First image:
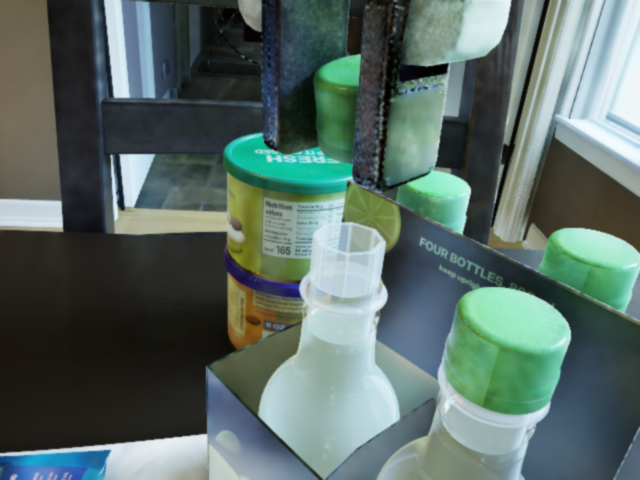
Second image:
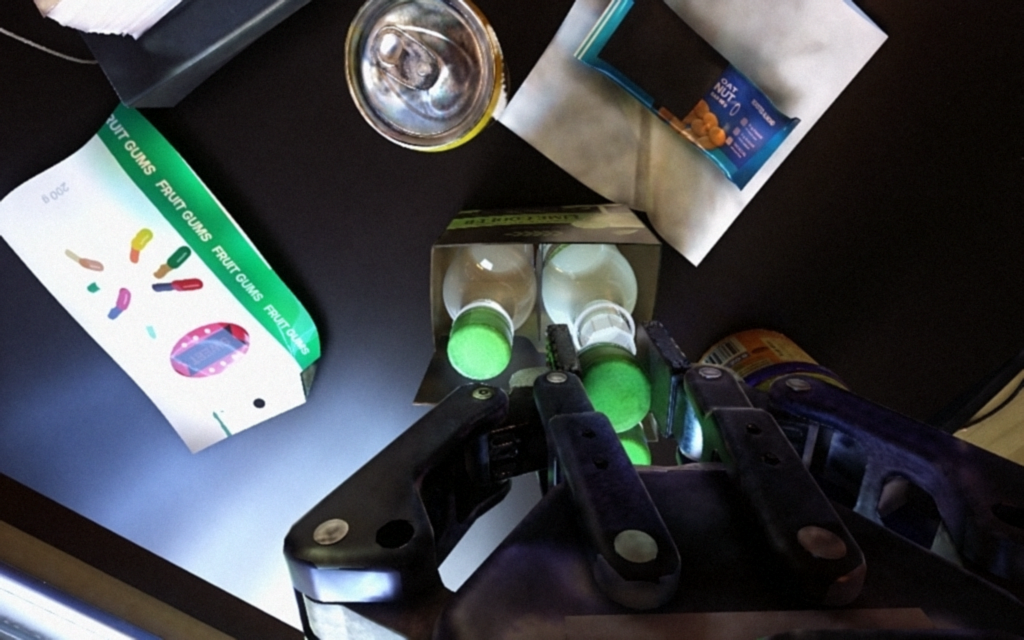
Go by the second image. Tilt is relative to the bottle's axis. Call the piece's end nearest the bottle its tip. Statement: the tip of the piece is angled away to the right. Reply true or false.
false
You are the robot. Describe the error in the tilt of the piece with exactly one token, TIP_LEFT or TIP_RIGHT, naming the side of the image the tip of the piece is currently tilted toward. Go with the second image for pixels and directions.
TIP_LEFT
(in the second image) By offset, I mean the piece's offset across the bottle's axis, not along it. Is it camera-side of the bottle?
Yes.
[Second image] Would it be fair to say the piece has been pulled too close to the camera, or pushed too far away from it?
pulled
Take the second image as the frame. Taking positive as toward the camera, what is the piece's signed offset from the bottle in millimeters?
+7.3 mm
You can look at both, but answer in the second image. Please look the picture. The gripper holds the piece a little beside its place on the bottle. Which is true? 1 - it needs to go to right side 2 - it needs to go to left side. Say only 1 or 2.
1
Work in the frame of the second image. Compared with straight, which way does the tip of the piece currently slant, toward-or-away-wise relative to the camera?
Away from the camera
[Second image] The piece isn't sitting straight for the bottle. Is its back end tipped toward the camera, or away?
Toward
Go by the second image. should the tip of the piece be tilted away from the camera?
no
